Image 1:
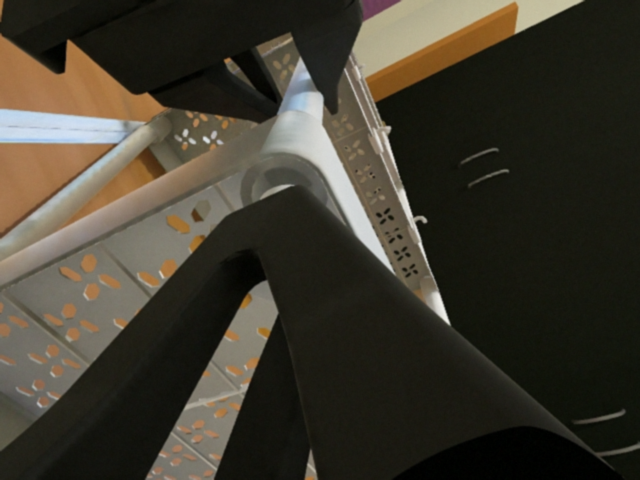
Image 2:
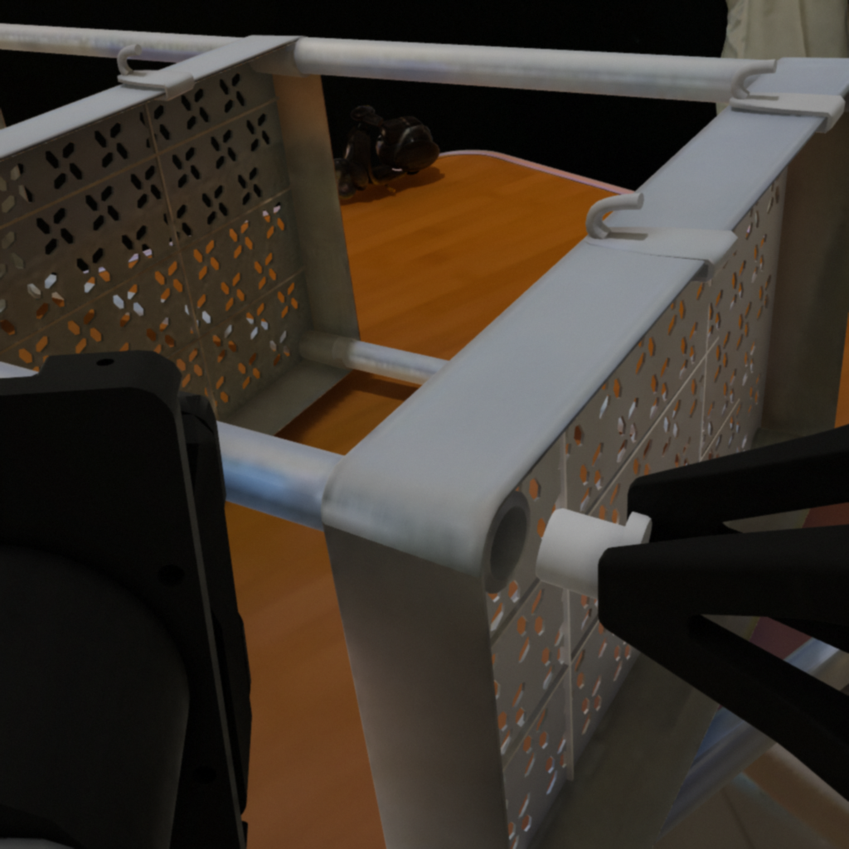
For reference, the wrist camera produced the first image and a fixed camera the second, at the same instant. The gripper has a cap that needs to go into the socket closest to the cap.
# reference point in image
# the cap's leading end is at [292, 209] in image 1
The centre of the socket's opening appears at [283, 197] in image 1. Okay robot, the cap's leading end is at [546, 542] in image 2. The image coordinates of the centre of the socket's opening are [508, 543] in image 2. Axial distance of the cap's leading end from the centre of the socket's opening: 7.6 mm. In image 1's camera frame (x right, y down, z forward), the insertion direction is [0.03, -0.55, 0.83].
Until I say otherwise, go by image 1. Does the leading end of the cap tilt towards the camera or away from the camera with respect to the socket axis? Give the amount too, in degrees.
12° towards

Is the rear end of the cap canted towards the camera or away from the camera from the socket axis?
away

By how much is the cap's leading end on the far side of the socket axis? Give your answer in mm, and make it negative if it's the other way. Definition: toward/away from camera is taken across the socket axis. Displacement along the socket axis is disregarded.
-2.0

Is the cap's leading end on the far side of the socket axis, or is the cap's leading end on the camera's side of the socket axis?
camera's side
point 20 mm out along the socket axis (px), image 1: [270, 252]
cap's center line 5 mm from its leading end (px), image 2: [574, 551]
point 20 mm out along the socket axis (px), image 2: [614, 576]
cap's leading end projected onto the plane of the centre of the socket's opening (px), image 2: [507, 530]
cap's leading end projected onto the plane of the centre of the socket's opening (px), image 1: [295, 191]

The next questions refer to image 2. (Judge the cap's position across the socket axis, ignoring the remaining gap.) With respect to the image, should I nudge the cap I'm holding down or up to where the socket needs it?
down

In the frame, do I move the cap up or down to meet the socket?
down

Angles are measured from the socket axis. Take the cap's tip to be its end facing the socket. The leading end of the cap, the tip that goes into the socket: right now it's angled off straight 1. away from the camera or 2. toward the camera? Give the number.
2
